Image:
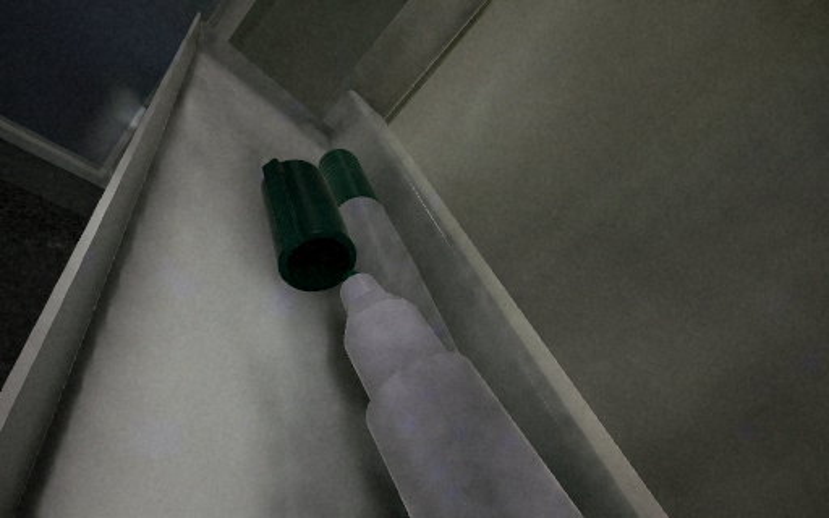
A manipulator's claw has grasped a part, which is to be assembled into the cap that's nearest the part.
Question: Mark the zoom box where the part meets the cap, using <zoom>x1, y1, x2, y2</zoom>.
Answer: <zoom>190, 80, 540, 430</zoom>
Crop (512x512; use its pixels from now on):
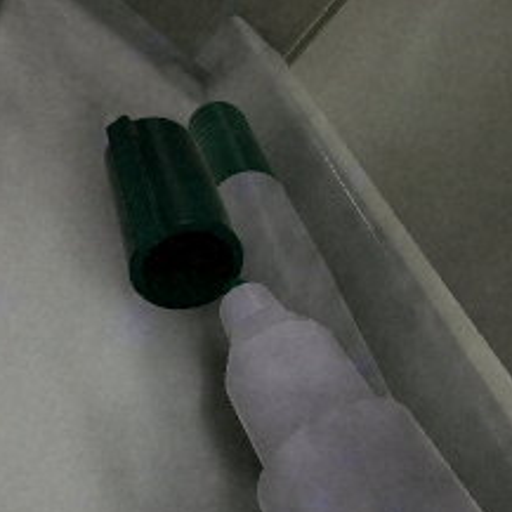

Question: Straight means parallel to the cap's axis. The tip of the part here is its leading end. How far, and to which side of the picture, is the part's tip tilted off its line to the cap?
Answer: 6° to the left

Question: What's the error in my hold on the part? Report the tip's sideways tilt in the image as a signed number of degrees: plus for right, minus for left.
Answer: -6°

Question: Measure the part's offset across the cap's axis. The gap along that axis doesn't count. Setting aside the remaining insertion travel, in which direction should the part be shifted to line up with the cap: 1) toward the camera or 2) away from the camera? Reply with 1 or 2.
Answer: 2

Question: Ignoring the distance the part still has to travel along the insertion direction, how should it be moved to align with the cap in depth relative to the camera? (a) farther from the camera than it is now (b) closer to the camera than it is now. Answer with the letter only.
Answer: a

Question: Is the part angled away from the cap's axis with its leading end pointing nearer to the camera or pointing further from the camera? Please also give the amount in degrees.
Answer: 1° further
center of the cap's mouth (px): [189, 268]
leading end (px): [233, 285]
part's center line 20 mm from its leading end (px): [295, 390]
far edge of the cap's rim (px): [201, 299]
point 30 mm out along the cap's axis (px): [241, 424]
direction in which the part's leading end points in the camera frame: [-0.45, -0.56, 0.70]
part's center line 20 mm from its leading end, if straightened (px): [279, 399]
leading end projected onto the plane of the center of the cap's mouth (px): [211, 228]
